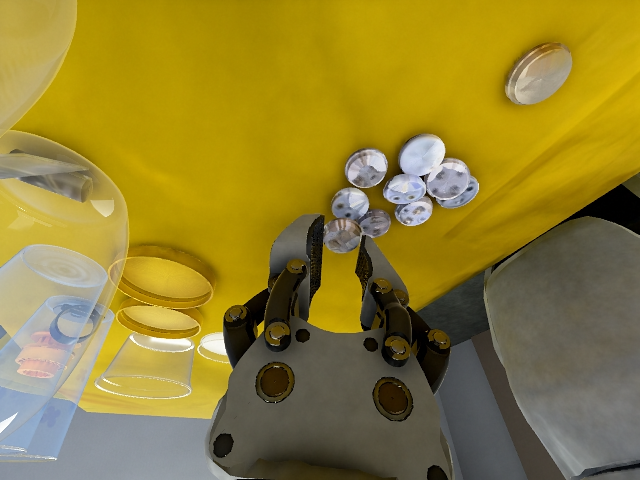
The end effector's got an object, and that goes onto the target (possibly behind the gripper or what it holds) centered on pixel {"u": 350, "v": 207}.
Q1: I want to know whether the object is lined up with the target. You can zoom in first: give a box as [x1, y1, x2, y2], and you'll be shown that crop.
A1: [290, 160, 390, 260]
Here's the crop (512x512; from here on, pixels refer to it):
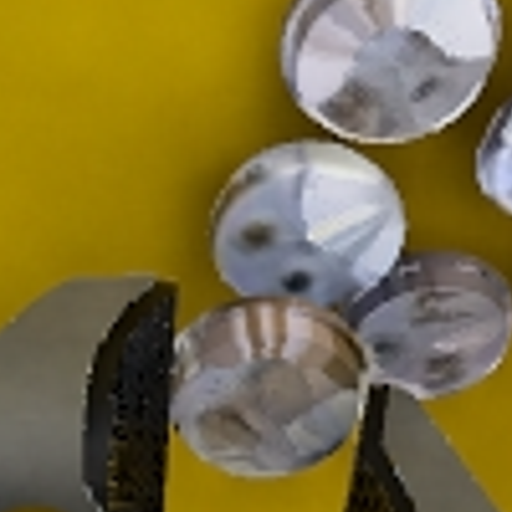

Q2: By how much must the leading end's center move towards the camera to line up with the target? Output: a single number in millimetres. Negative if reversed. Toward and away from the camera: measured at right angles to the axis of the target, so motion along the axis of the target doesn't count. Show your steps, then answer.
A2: Leading end at (264, 376), target at (307, 241)
Gap along the axis ≈ 18.0 mm
Pushed straight on, it lands at (254, 280)
Its miss has a component of 31.3 px away from the camera
Scale that way ≈ 5.55 px/mm
Offset = 31.3 / 5.55 = 5.6 mm
So: 5.6

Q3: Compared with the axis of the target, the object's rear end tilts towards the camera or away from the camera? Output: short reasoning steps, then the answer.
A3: Leading end at (264, 376)
10 mm back along its center line: (269, 426)
If it were straight, that would be at (270, 435)
The difference has a component of 8.2 px towards the camera
At about 5.37 px/mm, that's 8.2 / 5.37 = 1.5 mm
Its rear end leans asin(1.5 / 10) = 9° that way, so its leading end points away from the camera
So: towards

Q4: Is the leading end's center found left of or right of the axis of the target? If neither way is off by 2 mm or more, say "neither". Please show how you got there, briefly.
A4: Leading end at (264, 376), target at (307, 241)
Gap along the axis ≈ 18.0 mm
Pushed straight on, it lands at (254, 280)
Its miss has a component of 57.4 px left
Scale that way ≈ 7.49 px/mm
Offset = 57.4 / 7.49 = 7.7 mm
So: left
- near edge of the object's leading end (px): (252, 292)
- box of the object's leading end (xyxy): [162, 292, 365, 452]
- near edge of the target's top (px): (299, 163)
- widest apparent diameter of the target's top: 197 px
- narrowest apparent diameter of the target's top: 146 px
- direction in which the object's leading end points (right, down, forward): [-0.01, -0.63, 0.78]
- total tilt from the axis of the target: 9°
